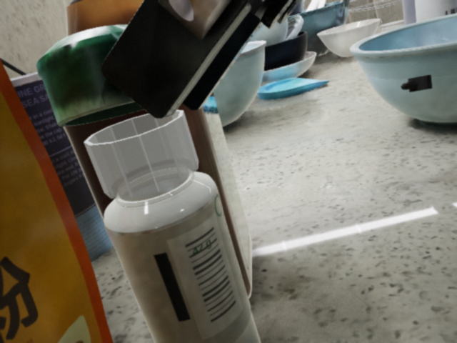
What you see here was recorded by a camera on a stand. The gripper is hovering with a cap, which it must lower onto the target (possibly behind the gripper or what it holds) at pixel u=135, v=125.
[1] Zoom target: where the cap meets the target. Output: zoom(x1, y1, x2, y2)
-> zoom(40, 0, 270, 230)
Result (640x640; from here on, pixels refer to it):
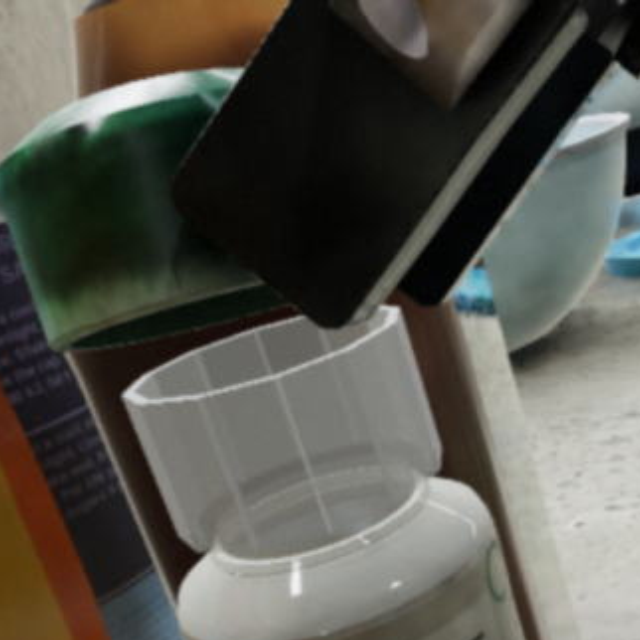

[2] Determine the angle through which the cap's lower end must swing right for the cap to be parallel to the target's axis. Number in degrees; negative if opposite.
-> 2

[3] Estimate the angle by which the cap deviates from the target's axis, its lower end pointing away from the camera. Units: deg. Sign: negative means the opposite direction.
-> -13
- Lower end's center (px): (226, 310)
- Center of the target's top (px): (265, 349)
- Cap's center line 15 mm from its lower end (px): (186, 183)
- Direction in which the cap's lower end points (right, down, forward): [0.27, 0.95, 0.13]
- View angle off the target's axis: 80 degrees
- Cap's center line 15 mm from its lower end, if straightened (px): (180, 181)
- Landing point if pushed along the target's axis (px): (243, 356)
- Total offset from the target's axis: 2.7 mm
